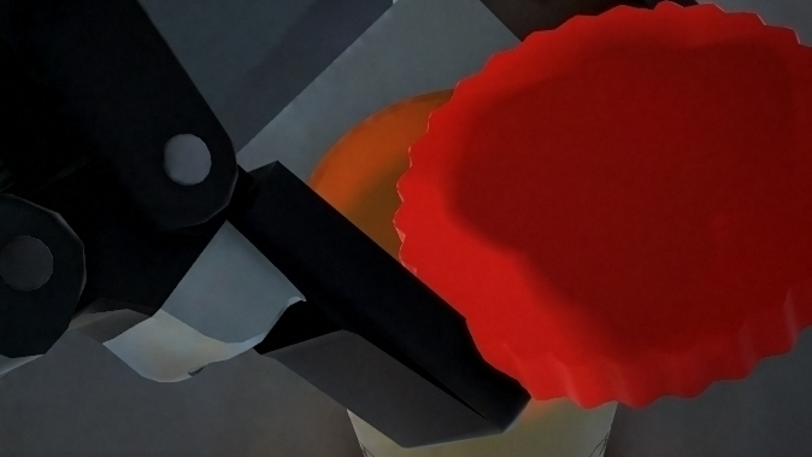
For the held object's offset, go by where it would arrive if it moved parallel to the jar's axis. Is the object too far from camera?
No
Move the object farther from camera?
Yes
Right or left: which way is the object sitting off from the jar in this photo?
right
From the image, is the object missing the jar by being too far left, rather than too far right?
No
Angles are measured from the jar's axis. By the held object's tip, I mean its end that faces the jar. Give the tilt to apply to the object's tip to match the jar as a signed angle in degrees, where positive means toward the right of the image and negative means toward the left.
-14°
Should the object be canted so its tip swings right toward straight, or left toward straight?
Left
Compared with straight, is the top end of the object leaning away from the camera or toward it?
Away
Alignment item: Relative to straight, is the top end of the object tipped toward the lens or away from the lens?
The top end is tipped 7° away from the lens.
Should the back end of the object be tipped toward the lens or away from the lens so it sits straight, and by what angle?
Toward the lens, 7°
